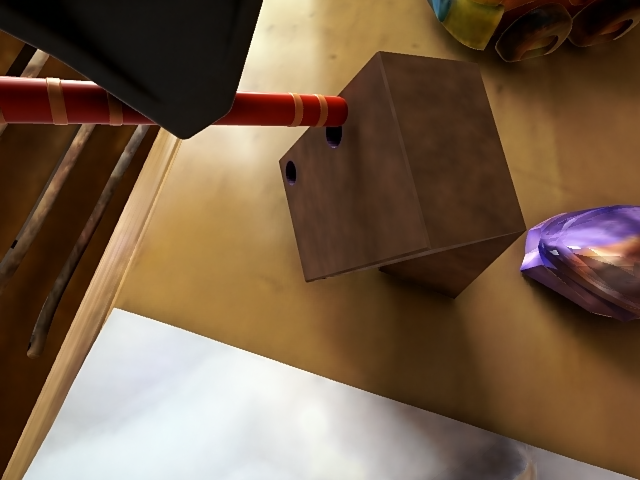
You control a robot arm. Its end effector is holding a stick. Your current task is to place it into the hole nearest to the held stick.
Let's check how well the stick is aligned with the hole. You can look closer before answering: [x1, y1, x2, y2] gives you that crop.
[210, 0, 390, 180]
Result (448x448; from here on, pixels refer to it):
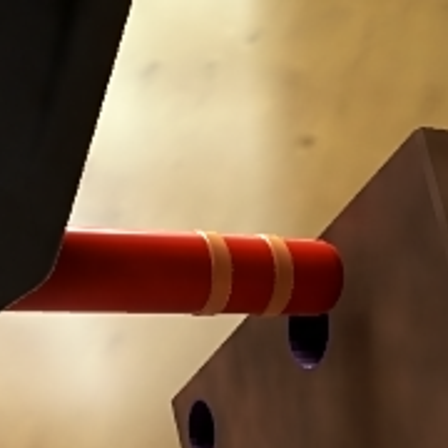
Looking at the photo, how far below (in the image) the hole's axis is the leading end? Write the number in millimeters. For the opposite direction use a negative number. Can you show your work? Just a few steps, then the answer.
Leading end at (329, 278), hole at (307, 329)
Gap along the axis ≈ 2.0 mm
Pushed straight in, it lands at (345, 279)
Its miss has a component of 50.3 px up in the image
Scale that way ≈ 9.76 px/mm
Offset = 50.3 / 9.76 = 5.2 mm
Final answer: -5.2
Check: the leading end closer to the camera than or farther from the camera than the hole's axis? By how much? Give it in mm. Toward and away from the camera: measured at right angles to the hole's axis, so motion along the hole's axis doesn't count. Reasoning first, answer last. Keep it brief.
Leading end at (329, 278), hole at (307, 329)
Gap along the axis ≈ 2.0 mm
Pushed straight in, it lands at (345, 279)
Its miss has a component of 36.0 px closer to the camera
Scale that way ≈ 5.06 px/mm
Offset = 36.0 / 5.06 = 7.1 mm
Final answer: 7.1 mm closer
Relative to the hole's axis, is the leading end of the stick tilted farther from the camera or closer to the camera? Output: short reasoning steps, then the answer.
Leading end at (329, 278)
20 mm back along its center line: (151, 272)
If it were straight, that would be at (147, 274)
The difference has a component of 4.4 px closer to the camera
At about 4.24 px/mm, that's 4.4 / 4.24 = 1.0 mm
Its rear end leans asin(1.0 / 20) = 3° that way, so its leading end points farther from the camera
Final answer: Farther
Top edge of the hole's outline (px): (308, 289)
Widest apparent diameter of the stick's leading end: 74 px
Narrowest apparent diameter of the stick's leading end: 41 px
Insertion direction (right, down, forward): [0.87, -0.14, 0.48]
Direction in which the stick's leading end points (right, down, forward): [0.84, -0.15, 0.52]
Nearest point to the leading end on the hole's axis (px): (292, 329)
